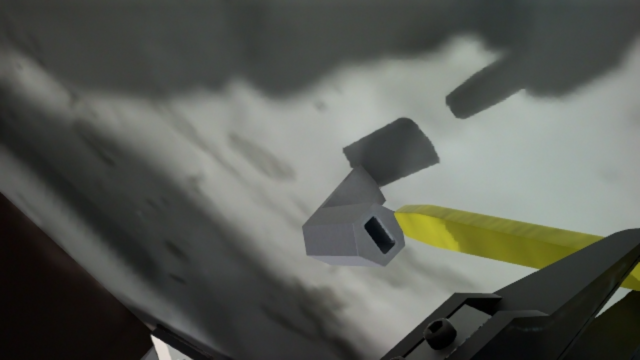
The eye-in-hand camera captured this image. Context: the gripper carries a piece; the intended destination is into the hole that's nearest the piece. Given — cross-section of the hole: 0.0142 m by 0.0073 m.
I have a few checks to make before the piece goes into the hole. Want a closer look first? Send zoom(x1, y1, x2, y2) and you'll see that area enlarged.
zoom(290, 100, 500, 310)
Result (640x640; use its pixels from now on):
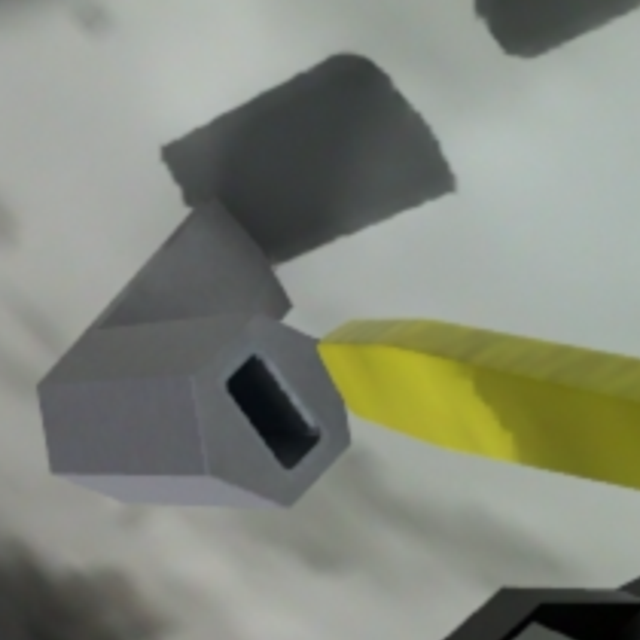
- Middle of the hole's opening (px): [274, 410]
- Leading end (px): [351, 366]
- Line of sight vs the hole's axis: 33 degrees
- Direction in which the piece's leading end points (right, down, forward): [-0.30, -0.03, 0.95]
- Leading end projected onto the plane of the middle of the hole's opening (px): [251, 373]
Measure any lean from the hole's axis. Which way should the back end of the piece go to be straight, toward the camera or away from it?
Away from the camera, by 10°.
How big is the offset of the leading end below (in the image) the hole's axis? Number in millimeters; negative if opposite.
-5
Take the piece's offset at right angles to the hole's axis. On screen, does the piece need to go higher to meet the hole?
No
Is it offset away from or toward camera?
Toward
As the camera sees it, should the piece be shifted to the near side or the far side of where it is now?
the far side
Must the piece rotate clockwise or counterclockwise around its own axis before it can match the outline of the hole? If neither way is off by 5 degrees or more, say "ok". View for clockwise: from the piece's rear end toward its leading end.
Counterclockwise
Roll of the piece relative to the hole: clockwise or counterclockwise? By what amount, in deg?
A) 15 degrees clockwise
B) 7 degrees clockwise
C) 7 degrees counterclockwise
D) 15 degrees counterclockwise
B
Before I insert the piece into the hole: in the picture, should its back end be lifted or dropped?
Lifted
